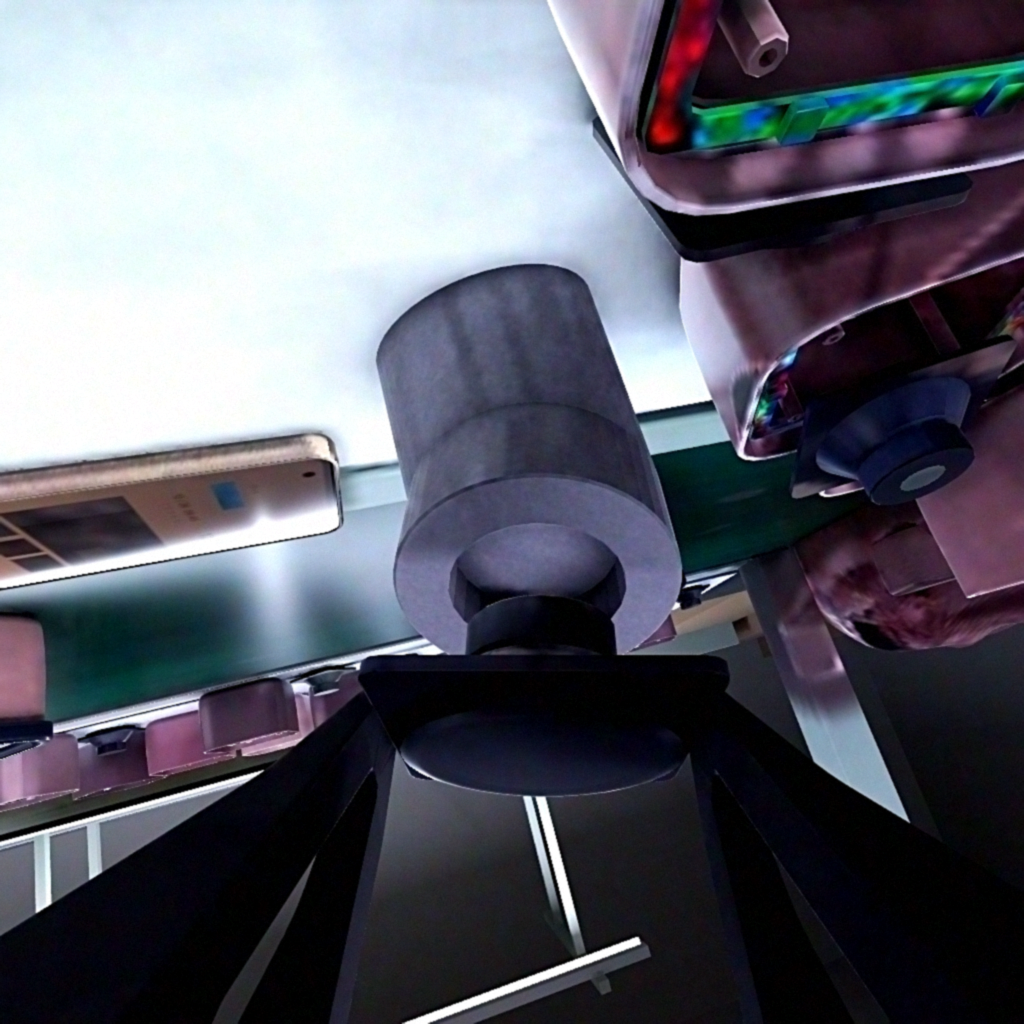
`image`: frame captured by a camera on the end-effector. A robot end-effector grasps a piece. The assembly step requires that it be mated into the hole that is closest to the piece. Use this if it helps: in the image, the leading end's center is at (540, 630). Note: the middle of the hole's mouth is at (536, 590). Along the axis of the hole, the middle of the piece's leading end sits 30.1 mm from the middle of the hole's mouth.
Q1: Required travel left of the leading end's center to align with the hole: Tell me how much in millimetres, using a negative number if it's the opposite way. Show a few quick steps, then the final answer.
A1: Leading end at (540, 630), hole at (536, 590)
Gap along the axis ≈ 30.1 mm
Pushed straight in, it lands at (537, 525)
Its miss has a component of 2.2 px right
Scale that way ≈ 4.24 px/mm
Offset = 2.2 / 4.24 = 0.5 mm
Answer: 0.5

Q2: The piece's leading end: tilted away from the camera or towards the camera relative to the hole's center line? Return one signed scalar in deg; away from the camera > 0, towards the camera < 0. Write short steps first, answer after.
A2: If it were straight, the piece would be seen about 50° from end-on
It's seen about 62° from end-on
Its tail end leans 62 - 50 = 12° away from the camera, so its leading end points towards the camera
Answer: -12

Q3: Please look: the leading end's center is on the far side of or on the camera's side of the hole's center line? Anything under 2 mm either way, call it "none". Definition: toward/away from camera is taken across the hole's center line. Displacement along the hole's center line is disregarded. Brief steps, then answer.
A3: Leading end at (540, 630), hole at (536, 590)
Gap along the axis ≈ 30.1 mm
Pushed straight in, it lands at (537, 525)
Its miss has a component of 64.0 px towards the camera
Scale that way ≈ 3.05 px/mm
Offset = 64.0 / 3.05 = 21.0 mm
Answer: camera's side

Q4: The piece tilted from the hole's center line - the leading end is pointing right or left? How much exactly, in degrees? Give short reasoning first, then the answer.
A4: Leading end at (540, 630)
20 mm back along its center line: (541, 736)
If it were straight, that would be at (543, 725)
The difference has a component of 2.0 px left
At about 5.97 px/mm, that's 2.0 / 5.97 = 0.3 mm
Its tail end leans asin(0.3 / 20) = 1° that way, so its leading end points right
Answer: 1° right
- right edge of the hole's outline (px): (626, 587)
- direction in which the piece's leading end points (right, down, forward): [0.02, -0.79, 0.62]
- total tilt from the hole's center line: 12°
